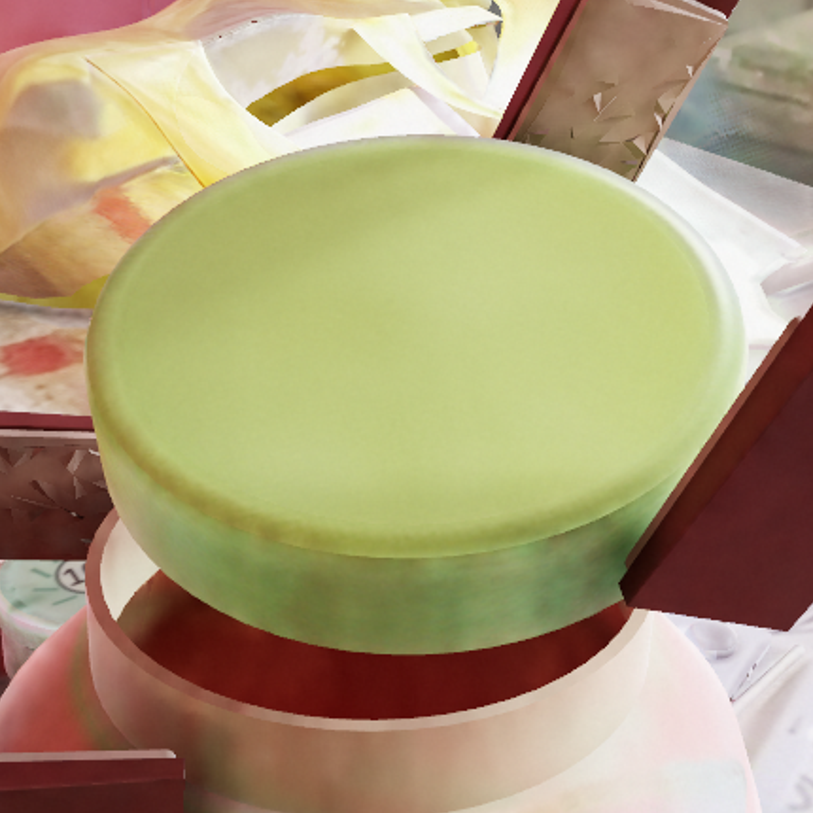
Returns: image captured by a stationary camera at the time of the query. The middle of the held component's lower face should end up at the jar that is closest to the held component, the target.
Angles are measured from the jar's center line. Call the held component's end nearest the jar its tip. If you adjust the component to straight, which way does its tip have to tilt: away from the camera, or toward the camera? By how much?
Toward the camera, 16 degrees
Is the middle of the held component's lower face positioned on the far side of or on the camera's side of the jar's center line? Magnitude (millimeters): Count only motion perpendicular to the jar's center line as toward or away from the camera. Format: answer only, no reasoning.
0.9 mm to the far side
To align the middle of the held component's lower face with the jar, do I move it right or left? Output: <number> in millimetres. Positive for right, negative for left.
-5.6
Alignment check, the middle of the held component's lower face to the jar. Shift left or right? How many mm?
5.6 mm left
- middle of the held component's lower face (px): [424, 402]
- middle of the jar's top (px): [378, 549]
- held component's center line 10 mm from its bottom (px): [422, 346]
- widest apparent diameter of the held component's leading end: 636 px
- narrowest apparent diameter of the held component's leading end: 435 px
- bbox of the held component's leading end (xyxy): [101, 217, 736, 654]
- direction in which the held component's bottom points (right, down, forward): [-0.04, 0.76, 0.65]
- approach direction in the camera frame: [-0.08, 0.91, 0.41]
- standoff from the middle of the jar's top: 22.7 mm
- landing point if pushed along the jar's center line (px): [418, 546]
